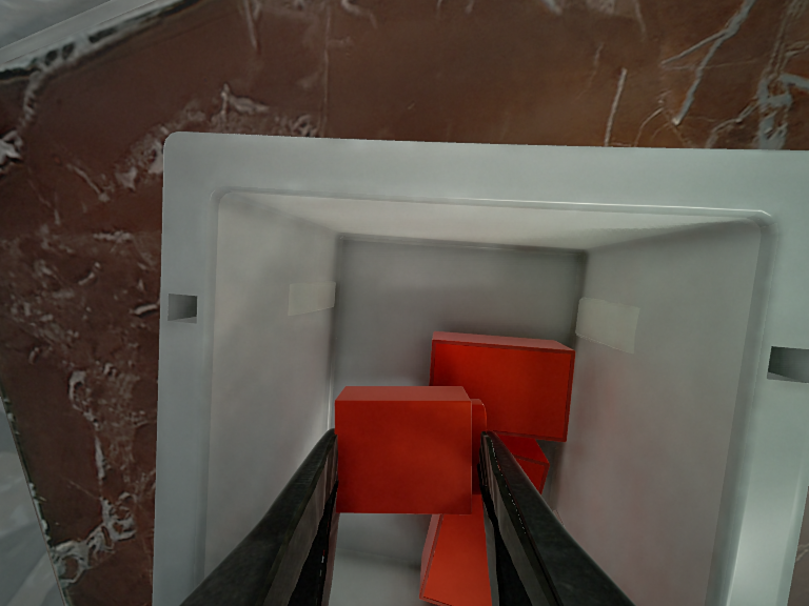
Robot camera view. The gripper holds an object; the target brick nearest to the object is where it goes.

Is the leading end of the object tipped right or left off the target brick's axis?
Left
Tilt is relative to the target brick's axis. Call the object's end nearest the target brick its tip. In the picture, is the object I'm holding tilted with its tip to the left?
Yes
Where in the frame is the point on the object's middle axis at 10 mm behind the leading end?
(403, 448)
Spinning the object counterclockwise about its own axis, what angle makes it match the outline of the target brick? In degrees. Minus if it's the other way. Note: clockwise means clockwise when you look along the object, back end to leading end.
-4
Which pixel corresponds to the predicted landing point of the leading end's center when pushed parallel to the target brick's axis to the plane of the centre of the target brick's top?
(407, 420)
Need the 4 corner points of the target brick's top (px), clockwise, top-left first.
(431, 338), (576, 350), (567, 443), (425, 427)
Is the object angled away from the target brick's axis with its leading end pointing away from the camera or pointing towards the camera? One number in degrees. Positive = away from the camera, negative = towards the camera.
3
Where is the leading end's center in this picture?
(404, 434)
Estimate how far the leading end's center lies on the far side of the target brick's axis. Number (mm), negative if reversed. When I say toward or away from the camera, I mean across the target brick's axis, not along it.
9.1
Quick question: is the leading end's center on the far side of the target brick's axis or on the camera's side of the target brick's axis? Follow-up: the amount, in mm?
9.1 mm to the far side
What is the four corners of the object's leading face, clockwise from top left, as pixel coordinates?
(345, 385), (462, 385), (463, 482), (346, 481)
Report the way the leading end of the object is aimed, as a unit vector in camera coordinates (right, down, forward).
[0.03, -0.01, 1.00]
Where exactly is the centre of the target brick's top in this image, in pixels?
(498, 390)
